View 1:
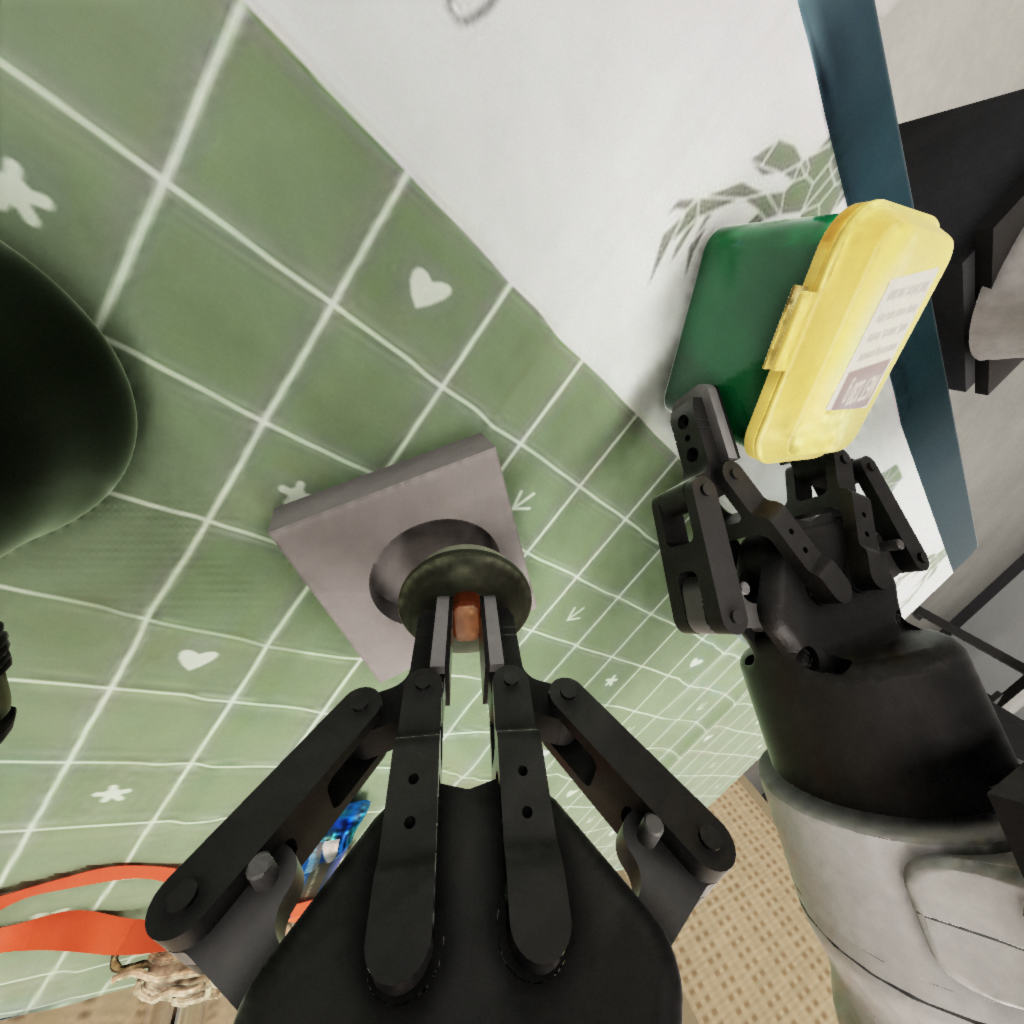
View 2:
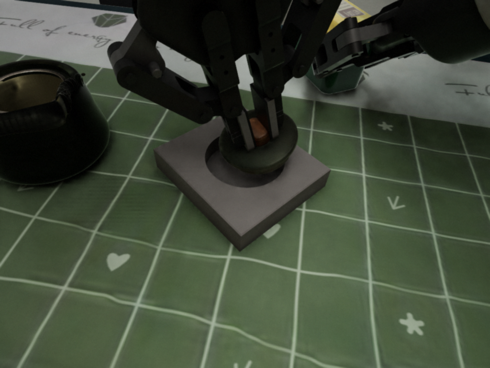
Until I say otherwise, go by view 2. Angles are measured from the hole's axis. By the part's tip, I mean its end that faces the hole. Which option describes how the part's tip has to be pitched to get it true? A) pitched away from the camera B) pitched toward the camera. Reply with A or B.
B

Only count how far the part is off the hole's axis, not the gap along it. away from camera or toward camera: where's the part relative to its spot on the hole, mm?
away from camera, 3 mm

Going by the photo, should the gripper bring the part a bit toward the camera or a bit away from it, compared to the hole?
A bit toward the camera, 3 mm.

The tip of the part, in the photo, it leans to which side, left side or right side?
right

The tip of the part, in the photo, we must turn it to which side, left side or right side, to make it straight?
left

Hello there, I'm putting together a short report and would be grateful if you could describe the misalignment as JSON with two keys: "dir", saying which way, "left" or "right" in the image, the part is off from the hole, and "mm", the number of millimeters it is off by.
{"dir": "right", "mm": 11}
